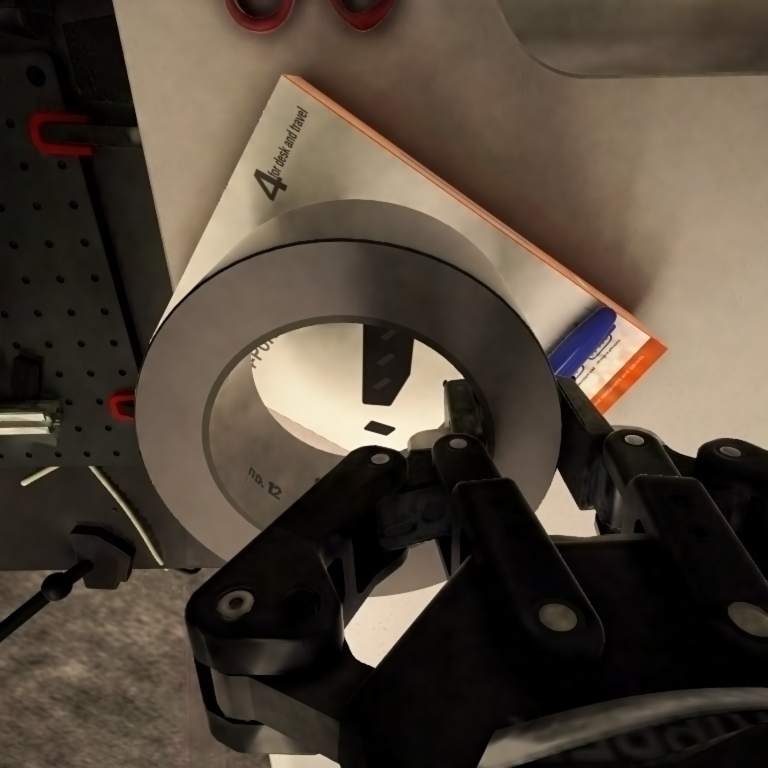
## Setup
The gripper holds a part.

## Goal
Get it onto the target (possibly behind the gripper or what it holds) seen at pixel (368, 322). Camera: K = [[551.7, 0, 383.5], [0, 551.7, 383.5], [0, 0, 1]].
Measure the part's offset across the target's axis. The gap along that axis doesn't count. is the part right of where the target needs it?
no
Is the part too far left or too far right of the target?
left
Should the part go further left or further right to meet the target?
right
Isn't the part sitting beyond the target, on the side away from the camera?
No
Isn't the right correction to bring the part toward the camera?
No
